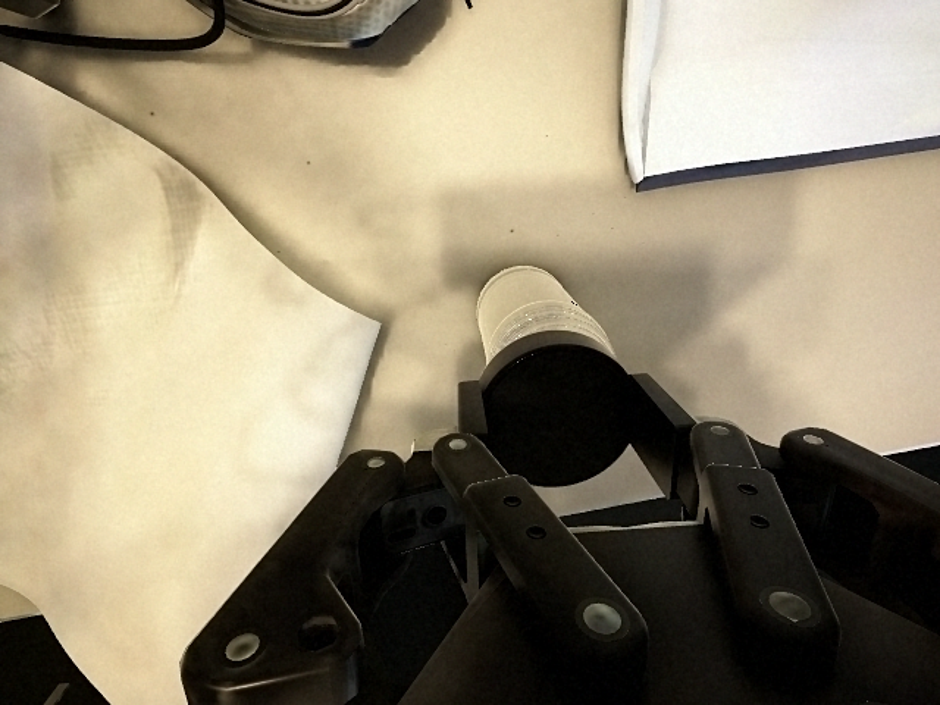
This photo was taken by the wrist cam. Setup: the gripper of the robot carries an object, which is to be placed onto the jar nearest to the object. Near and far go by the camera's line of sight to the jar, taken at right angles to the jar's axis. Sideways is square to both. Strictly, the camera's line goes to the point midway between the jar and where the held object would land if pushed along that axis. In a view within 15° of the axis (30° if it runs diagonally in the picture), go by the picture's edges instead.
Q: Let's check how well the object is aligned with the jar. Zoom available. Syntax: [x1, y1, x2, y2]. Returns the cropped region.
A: [420, 280, 670, 530]
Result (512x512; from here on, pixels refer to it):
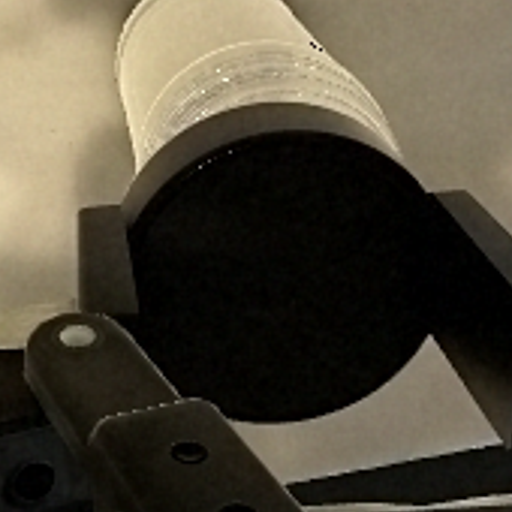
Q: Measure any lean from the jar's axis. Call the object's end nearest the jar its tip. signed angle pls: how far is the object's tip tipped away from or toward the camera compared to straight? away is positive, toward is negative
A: -3°
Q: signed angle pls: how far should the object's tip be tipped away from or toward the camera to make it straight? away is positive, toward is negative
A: +3°
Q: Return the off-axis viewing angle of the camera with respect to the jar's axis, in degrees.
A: 26 degrees
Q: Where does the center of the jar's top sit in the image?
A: [285, 211]
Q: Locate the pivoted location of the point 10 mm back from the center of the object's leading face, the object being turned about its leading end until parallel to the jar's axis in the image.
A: [280, 275]
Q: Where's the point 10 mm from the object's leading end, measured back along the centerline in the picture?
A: [280, 278]
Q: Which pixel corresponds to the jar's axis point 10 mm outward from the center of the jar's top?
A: [297, 235]
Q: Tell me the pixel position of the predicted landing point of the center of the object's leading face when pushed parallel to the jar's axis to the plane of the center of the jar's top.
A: [251, 210]
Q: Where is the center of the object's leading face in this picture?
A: [267, 247]
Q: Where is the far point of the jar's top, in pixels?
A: [331, 310]
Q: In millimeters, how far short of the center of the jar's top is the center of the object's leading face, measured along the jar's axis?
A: 15.0 mm
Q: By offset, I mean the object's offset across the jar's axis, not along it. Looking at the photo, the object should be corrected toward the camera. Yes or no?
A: No
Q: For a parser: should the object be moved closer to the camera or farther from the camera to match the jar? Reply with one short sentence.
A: It should be moved farther from the camera.
